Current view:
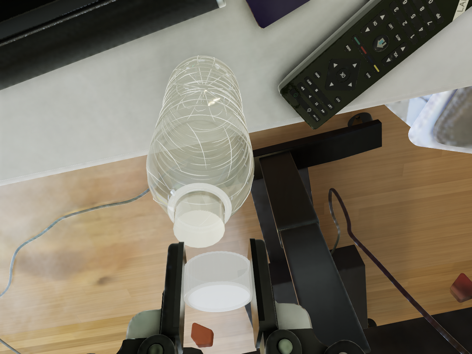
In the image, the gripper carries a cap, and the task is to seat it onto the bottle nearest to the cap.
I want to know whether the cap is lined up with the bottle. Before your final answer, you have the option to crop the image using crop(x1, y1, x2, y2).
crop(120, 194, 280, 354)
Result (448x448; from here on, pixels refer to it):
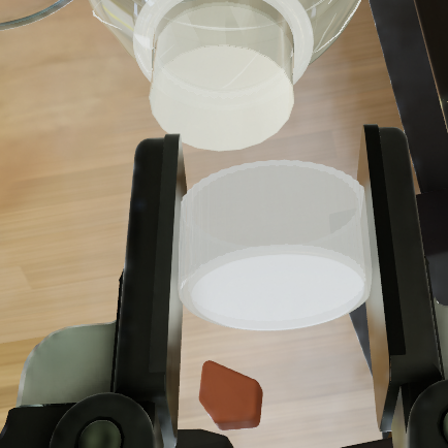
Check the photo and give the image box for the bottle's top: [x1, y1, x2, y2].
[150, 45, 294, 151]
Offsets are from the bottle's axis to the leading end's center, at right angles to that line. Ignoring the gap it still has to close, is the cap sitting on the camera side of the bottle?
No
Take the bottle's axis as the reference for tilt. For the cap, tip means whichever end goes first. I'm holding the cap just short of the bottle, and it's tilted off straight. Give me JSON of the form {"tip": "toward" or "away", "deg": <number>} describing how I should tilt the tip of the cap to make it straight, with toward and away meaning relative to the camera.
{"tip": "away", "deg": 12}
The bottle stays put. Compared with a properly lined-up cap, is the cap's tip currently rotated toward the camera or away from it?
The tip is rotated 12° toward the camera.
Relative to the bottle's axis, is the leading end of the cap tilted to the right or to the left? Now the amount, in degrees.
left, 1 degree
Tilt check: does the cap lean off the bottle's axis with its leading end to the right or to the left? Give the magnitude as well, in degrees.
left, 1 degree
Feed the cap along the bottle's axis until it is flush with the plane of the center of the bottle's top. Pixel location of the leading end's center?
(272, 121)
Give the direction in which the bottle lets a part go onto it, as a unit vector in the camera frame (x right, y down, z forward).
[-0.07, -0.57, 0.82]
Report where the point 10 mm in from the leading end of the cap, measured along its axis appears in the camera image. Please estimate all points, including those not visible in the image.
(276, 271)
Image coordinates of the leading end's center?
(274, 208)
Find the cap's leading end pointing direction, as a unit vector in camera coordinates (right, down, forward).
[-0.07, -0.73, 0.68]
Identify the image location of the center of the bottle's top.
(222, 100)
